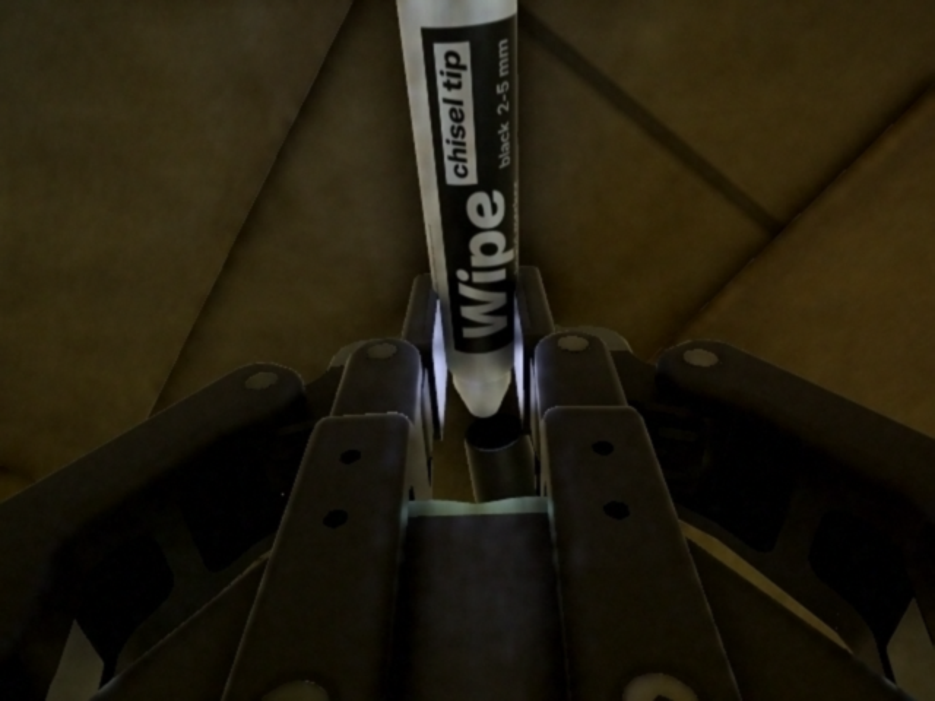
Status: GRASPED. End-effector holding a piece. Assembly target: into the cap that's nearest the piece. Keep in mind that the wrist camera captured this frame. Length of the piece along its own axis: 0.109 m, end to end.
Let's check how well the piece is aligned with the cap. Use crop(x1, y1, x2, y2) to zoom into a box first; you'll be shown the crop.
crop(350, 220, 590, 460)
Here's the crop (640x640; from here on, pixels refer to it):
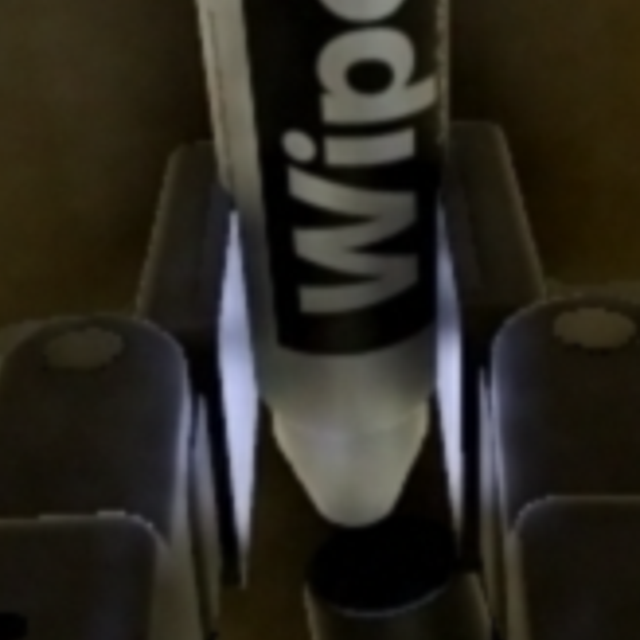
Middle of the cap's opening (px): (384, 560)
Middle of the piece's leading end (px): (355, 495)
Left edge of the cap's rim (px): (311, 578)
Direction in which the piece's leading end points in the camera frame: [0.06, 0.75, 0.65]
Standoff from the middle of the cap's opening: 5 mm
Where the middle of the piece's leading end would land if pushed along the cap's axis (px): (365, 535)

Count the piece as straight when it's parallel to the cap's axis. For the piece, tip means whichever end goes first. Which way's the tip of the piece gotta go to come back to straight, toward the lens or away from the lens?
Toward

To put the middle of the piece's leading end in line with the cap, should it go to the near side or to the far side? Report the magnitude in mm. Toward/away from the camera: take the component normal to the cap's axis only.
Near side, 5 mm

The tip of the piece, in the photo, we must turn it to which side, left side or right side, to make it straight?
right

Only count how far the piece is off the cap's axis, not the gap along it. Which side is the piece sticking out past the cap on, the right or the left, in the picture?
left

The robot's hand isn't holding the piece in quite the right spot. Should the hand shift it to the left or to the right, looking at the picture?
It should shift it to the right.
